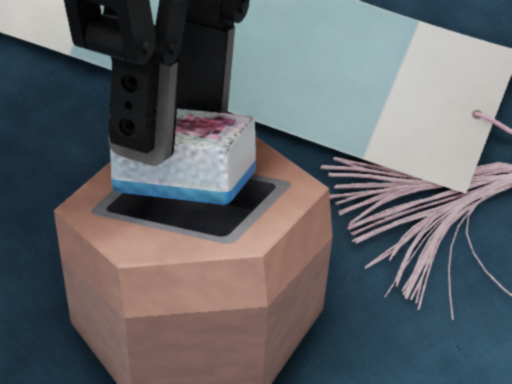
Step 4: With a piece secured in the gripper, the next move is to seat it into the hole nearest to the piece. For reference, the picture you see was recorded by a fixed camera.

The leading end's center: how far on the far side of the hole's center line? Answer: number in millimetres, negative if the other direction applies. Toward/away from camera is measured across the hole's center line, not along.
4.3
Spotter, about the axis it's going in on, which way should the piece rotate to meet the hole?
Clockwise
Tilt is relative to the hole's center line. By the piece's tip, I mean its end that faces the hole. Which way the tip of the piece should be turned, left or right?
It should be turned to the right.
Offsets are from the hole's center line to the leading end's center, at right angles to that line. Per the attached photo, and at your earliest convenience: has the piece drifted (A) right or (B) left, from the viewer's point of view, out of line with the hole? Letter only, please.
B
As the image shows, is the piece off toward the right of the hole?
No
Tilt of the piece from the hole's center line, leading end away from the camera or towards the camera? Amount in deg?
6 degrees towards
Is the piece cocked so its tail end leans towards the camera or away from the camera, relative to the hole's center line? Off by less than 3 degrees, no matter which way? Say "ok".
Away
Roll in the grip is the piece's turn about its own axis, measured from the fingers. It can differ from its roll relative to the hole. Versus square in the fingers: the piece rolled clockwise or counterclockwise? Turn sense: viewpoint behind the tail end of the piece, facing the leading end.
Counterclockwise
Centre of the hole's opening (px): (191,197)
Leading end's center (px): (184,182)
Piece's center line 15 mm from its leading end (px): (183,142)
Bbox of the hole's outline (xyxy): [102, 160, 279, 237]
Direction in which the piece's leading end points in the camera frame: [0.01, 0.92, 0.39]
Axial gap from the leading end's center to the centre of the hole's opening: 4.1 mm
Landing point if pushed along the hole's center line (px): (185,192)
